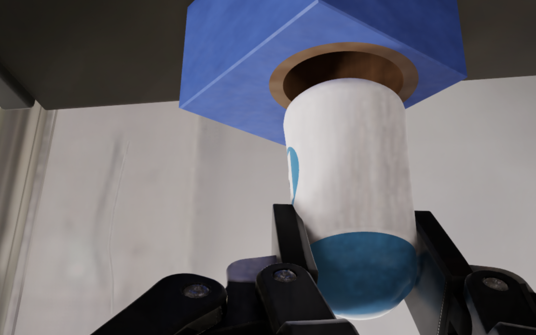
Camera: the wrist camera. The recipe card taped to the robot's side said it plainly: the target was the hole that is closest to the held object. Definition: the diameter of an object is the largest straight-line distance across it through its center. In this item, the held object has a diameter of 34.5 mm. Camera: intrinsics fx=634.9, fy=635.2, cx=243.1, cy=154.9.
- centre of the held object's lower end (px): [343, 112]
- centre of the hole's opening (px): [342, 85]
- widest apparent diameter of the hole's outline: 121 px
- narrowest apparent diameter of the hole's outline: 63 px
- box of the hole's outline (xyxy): [283, 51, 403, 114]
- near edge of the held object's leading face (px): [341, 74]
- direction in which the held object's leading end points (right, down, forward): [0.01, -0.82, 0.57]
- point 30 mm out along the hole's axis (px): [346, 174]
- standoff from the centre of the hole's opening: 14 mm
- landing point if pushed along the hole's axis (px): [341, 71]
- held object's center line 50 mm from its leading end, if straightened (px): [350, 285]
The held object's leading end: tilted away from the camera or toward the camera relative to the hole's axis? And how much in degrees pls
away, 9°
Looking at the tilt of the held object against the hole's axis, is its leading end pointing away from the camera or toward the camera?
away
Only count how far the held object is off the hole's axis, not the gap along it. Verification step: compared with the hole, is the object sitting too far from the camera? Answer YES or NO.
NO
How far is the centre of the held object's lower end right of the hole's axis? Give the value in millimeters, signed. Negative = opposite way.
0
